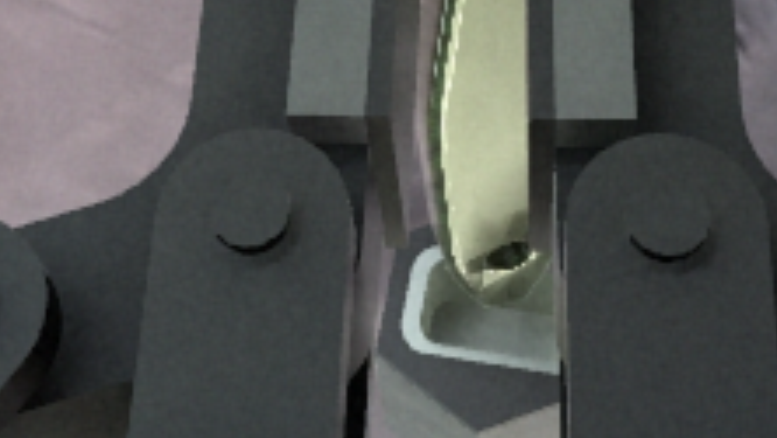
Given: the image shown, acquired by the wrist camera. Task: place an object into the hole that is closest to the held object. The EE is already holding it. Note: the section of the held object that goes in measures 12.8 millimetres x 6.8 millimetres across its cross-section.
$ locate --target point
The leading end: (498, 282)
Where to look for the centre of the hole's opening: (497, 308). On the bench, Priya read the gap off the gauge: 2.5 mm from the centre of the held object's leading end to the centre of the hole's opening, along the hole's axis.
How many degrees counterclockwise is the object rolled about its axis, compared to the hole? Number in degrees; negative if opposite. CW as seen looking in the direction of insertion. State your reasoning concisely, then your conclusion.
Across its leading end, its midline runs from (470, 291) to (527, 273)
Matched to the hole, that would run from (468, 277) to (528, 286)
So it's rolled about 28° counterclockwise
=> 28
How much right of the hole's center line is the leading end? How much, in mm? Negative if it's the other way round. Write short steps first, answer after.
Leading end at (498, 282), hole at (497, 308)
Gap along the axis ≈ 2.5 mm
Pushed straight in, it lands at (499, 291)
Its miss has a component of 1.4 px right
Scale that way ≈ 9.29 px/mm
Offset = 1.4 / 9.29 = 0.2 mm
=> 0.2
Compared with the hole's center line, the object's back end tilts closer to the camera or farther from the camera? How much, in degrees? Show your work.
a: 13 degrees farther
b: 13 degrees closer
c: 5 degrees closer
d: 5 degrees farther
Leading end at (498, 282)
30 mm back along its center line: (495, 127)
If it were straight, that would be at (497, 150)
The difference has a component of 23.0 px farther from the camera
At about 9.36 px/mm, that's 23.0 / 9.36 = 2.5 mm
Its back end leans asin(2.5 / 30) = 5° that way, so its leading end points closer to the camera
=> d
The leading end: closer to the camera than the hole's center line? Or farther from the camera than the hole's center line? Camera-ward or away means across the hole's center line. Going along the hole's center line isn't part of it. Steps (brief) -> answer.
Leading end at (498, 282), hole at (497, 308)
Gap along the axis ≈ 2.5 mm
Pushed straight in, it lands at (499, 291)
Its miss has a component of 17.0 px farther from the camera
Scale that way ≈ 8.67 px/mm
Offset = 17.0 / 8.67 = 2.0 mm
=> Farther
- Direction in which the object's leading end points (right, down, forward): [0.07, 0.64, 0.77]
